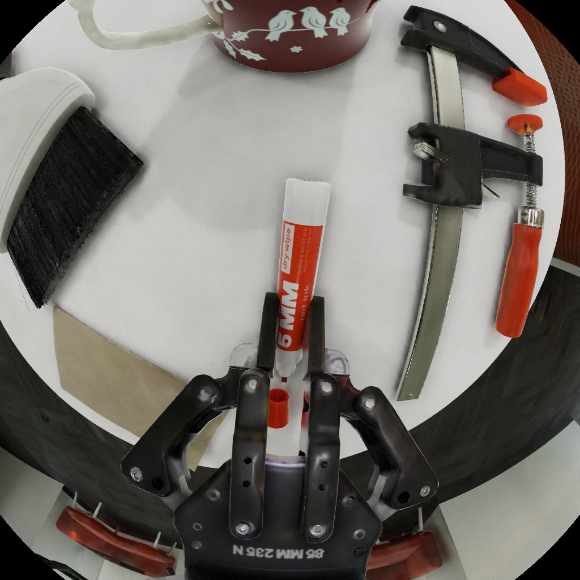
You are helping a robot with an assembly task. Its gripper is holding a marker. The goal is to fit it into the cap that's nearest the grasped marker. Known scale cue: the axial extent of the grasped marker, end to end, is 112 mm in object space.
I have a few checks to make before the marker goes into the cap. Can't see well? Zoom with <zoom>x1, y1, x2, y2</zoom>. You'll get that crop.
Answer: <zoom>230, 320, 330, 420</zoom>
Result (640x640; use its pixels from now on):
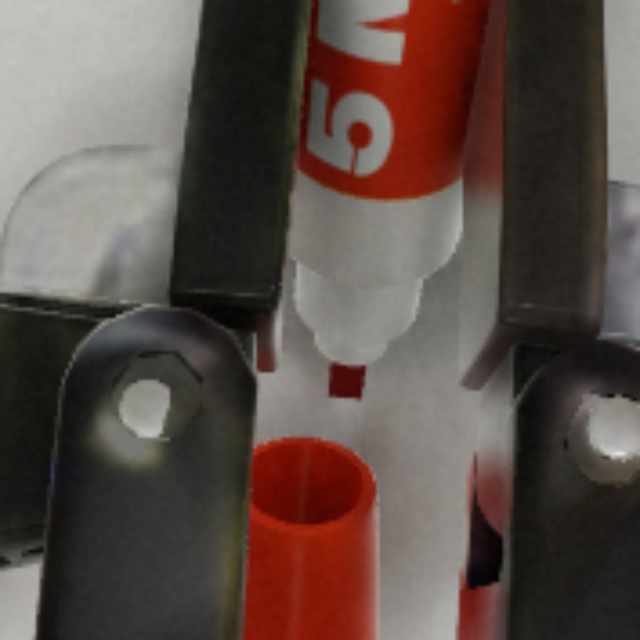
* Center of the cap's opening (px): [303, 483]
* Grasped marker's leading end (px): [345, 386]
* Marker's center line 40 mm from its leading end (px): [388, 53]
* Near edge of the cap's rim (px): [299, 524]
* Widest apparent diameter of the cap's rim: 120 px
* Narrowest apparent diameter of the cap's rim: 81 px
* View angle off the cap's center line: 46.0°
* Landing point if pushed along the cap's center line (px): [337, 485]
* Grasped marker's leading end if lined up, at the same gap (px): [310, 383]

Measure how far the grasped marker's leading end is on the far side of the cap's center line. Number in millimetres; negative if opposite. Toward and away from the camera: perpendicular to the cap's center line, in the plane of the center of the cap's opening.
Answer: 0.0

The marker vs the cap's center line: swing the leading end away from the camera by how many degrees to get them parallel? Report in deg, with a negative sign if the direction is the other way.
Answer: -7.6

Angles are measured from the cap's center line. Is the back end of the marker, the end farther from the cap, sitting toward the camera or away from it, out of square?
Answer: Toward the camera

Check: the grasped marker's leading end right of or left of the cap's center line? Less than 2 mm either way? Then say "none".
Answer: Right

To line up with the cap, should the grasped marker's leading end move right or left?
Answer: Left

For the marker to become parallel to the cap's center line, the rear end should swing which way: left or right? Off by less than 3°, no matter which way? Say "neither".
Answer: neither

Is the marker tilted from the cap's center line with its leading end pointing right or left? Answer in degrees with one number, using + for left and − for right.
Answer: 1.6
